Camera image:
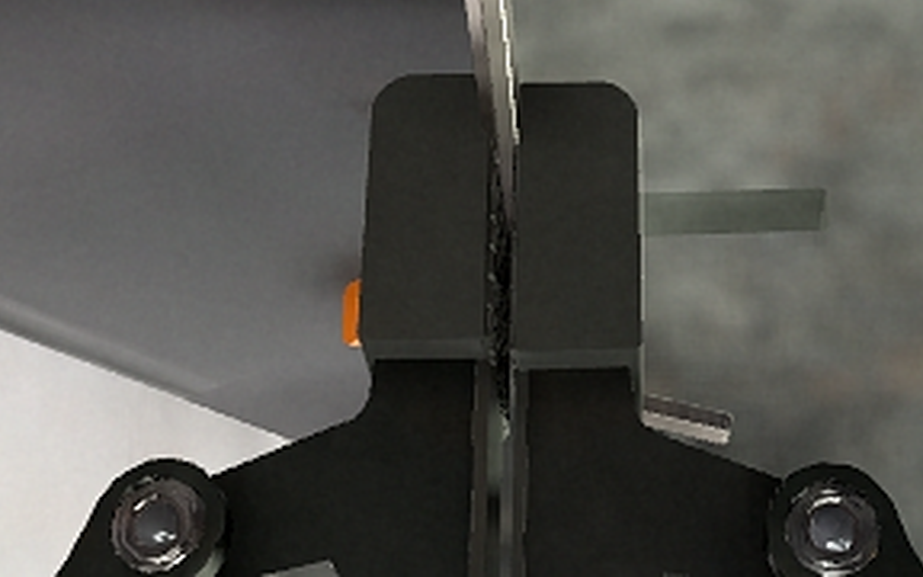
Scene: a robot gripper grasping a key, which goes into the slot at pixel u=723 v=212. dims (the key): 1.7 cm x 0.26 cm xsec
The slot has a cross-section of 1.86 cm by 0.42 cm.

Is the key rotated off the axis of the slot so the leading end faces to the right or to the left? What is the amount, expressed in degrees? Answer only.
0°
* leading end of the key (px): (627, 411)
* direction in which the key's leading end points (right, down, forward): [0.01, 0.62, 0.79]
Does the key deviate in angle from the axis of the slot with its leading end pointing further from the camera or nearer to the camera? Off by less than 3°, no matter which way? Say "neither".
nearer
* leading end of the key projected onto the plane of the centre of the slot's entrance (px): (630, 450)
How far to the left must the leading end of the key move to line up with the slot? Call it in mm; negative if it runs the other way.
-7.8
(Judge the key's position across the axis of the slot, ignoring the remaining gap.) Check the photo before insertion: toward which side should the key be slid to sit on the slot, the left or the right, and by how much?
The right, 7.8 mm
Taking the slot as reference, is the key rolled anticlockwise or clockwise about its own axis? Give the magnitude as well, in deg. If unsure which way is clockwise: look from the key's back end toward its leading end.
clockwise, 16°
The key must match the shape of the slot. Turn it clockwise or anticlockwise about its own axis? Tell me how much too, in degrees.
anticlockwise, 16°
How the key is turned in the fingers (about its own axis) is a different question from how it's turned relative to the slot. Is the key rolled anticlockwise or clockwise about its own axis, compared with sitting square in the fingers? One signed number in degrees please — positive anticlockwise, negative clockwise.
-15
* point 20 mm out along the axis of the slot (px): (729, 108)
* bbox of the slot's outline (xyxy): [619, 187, 829, 237]
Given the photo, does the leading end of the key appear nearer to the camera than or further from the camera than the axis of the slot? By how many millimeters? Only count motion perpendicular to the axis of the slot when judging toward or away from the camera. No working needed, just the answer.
nearer, 21.8 mm
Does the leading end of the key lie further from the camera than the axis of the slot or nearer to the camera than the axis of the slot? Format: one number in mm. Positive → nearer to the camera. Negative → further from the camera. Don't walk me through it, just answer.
21.8
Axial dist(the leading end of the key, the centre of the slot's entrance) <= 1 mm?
no
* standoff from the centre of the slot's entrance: 10.2 mm
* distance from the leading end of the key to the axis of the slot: 23.1 mm
